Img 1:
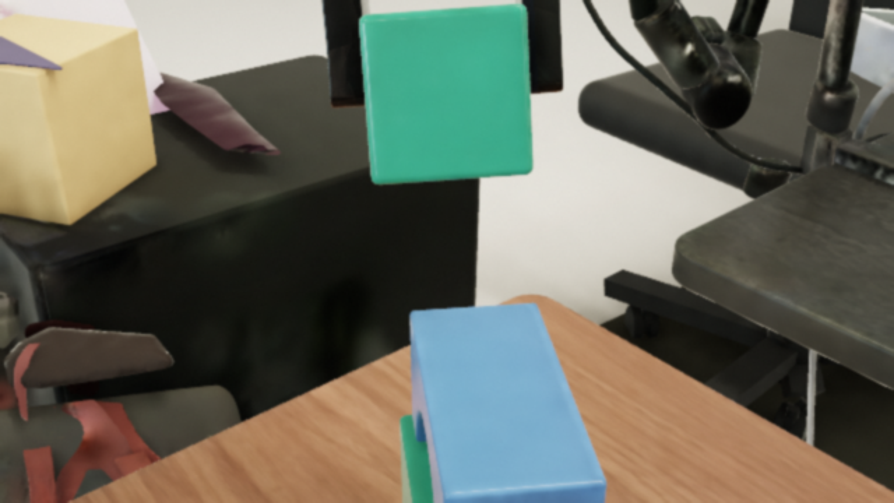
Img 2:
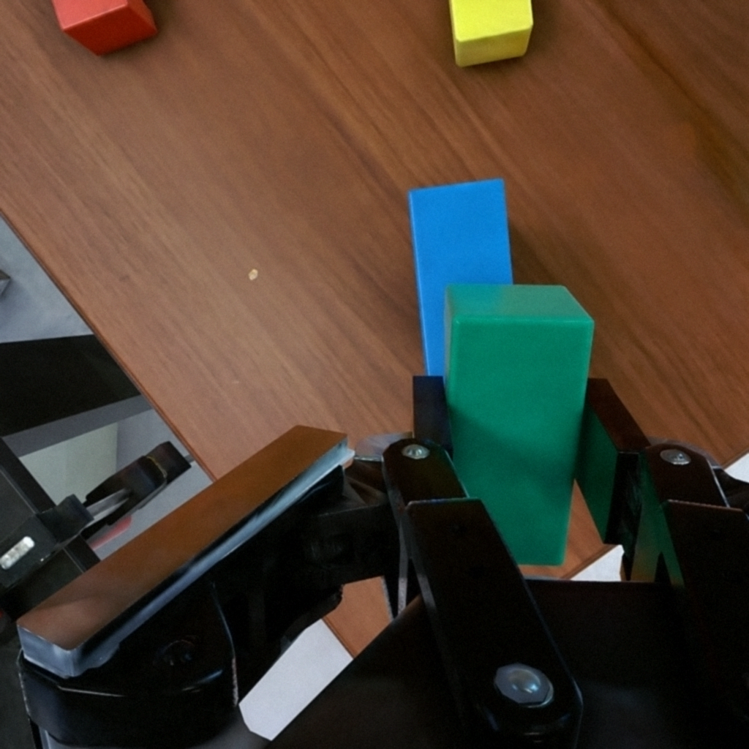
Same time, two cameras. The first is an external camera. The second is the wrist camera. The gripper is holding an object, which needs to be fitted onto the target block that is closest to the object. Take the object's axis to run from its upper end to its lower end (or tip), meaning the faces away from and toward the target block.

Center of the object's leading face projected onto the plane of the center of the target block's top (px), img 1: (452, 305)
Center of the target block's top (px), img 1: (496, 385)
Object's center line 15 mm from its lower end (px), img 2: (504, 422)
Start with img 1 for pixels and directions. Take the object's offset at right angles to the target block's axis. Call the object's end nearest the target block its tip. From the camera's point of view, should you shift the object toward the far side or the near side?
The near side
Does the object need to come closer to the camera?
Yes.
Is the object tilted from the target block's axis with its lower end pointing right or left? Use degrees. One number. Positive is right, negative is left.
+4.8
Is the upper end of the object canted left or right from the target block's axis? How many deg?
4.8° left
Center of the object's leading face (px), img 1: (454, 157)
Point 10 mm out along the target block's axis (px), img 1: (498, 342)
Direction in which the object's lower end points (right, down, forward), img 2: [0.04, -0.36, 0.93]
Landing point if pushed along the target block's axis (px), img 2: (489, 383)
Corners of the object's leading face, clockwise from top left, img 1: (393, 143), (517, 135), (534, 175), (371, 186)
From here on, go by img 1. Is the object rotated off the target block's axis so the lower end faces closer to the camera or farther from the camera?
Closer
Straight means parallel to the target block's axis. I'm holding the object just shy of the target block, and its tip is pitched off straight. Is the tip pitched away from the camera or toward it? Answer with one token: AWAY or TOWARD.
TOWARD
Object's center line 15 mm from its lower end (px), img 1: (449, 83)
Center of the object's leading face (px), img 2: (496, 398)
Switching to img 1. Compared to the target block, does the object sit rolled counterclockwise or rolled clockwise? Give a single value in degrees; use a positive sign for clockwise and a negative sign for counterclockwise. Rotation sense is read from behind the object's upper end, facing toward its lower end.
+7.8
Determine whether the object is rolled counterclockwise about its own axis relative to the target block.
No
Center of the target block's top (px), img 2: (464, 284)
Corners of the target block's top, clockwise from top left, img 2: (406, 188), (504, 176), (522, 379), (426, 388)
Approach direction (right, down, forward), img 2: [0.11, -0.09, 0.99]
